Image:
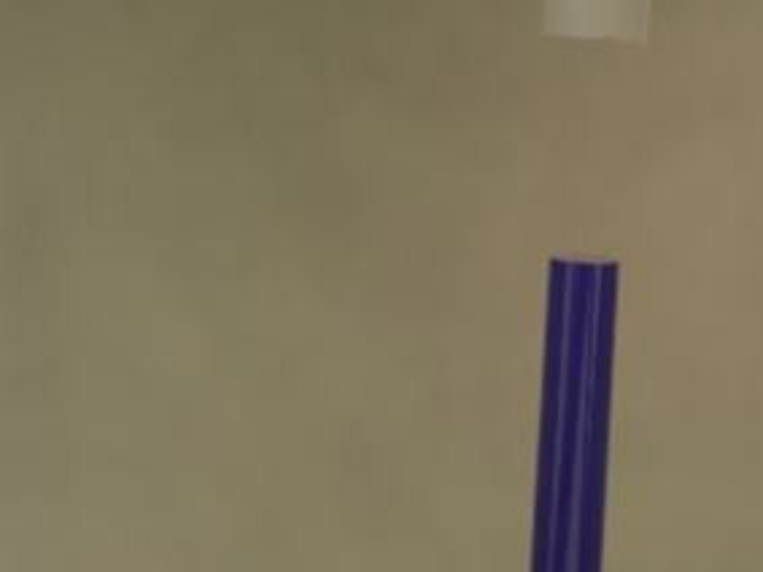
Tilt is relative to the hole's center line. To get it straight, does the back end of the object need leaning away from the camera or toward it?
Away from the camera
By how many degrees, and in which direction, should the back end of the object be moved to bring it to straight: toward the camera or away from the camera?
5.3°, away from the camera
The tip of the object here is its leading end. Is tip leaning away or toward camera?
away
